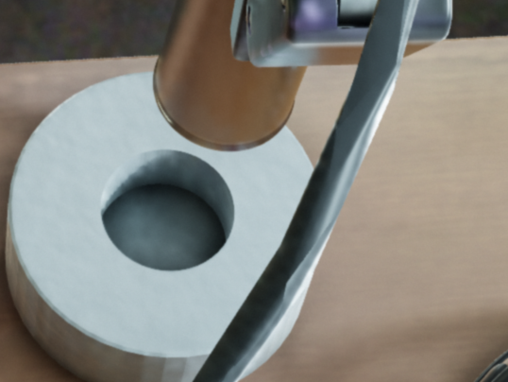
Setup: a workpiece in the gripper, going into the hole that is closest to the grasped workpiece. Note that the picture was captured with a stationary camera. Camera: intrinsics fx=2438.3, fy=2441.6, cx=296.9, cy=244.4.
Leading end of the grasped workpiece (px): x=223, y=88
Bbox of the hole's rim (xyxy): [100, 149, 234, 270]
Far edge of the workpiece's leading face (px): x=236, y=27
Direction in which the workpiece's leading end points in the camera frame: [-0.19, 0.42, 0.89]
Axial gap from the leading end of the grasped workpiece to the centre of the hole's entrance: 60 mm
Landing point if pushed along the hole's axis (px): x=198, y=202
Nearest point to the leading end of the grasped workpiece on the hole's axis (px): x=190, y=96
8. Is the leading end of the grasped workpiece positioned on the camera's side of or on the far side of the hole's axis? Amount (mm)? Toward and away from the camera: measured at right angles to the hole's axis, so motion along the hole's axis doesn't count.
4 mm to the far side
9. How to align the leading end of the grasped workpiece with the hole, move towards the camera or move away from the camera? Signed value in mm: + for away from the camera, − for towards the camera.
-4
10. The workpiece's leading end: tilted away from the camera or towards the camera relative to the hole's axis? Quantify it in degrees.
1° towards
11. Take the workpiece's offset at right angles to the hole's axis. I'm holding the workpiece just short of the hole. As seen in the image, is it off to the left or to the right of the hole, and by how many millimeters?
To the right, 7 mm
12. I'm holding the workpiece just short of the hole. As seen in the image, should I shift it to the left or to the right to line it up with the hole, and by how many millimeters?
To the left, 7 mm
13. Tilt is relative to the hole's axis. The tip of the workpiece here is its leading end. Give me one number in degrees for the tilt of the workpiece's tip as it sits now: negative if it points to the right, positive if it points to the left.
+3°
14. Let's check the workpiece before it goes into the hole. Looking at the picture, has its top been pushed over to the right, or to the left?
Right
